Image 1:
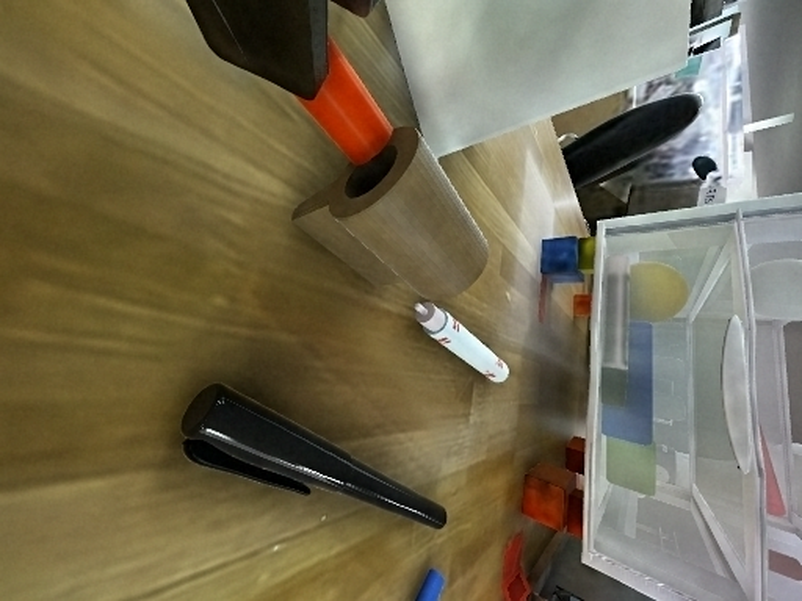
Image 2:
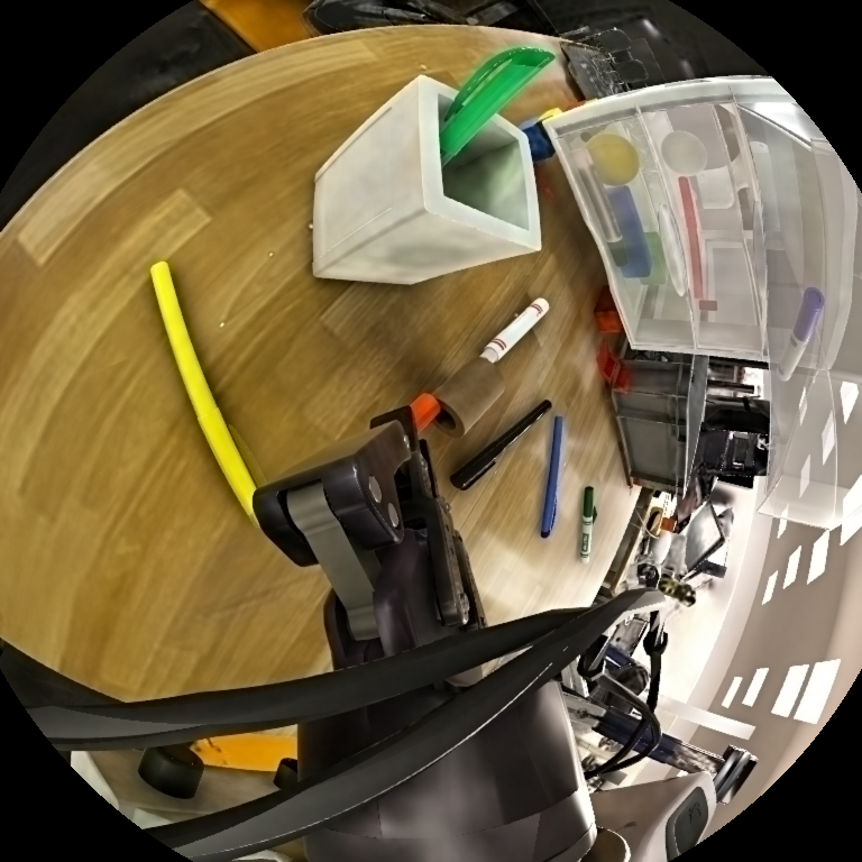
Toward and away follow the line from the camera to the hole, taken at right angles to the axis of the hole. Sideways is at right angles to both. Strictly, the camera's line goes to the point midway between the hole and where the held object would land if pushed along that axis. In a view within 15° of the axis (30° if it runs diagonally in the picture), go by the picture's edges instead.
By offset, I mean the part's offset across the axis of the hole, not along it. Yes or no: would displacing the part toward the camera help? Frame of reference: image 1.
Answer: Yes
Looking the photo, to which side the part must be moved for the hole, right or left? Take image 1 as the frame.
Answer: Left
